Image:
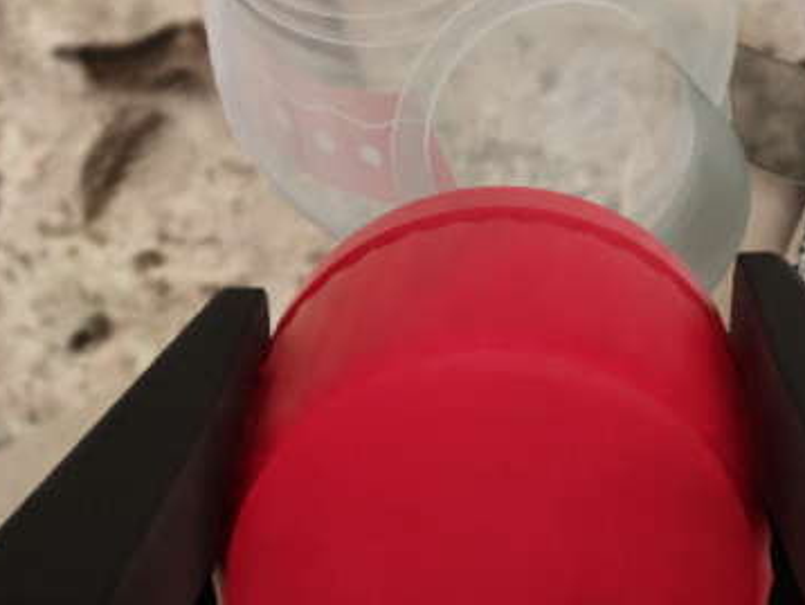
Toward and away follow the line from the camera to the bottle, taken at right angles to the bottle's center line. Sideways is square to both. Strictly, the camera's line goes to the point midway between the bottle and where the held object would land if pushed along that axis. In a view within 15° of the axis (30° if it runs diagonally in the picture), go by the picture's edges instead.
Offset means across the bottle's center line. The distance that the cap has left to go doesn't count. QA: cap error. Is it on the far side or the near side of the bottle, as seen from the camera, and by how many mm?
Near side, 8 mm
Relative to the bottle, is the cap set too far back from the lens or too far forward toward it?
Too far forward toward the lens, 8 mm.
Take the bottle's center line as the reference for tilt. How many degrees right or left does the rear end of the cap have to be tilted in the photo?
13° right.
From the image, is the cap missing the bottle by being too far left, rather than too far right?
Yes
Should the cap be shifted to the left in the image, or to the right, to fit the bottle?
It should be shifted to the right.
